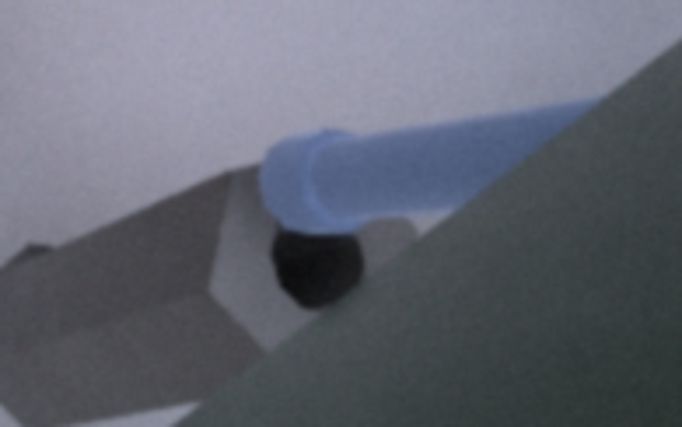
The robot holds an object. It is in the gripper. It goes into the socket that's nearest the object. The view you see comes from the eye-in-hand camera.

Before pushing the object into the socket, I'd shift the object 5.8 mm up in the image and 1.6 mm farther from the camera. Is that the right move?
No. That move goes the wrong way. Swing the object's back end 6 deg up in the image and 6 deg farther from the camera, pivoting on its leading end. Move the object 5.8 mm down in the image and 1.6 mm farther from the camera. Then slide it straight in.
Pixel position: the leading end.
(298, 184)
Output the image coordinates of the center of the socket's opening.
(317, 260)
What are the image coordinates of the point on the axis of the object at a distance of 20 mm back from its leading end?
(421, 170)
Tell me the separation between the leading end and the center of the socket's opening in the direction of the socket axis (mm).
4.2
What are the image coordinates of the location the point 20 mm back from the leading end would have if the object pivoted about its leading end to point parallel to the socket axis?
(438, 128)
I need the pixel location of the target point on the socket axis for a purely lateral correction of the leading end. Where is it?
(343, 252)
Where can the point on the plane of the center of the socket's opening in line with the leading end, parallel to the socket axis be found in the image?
(273, 194)
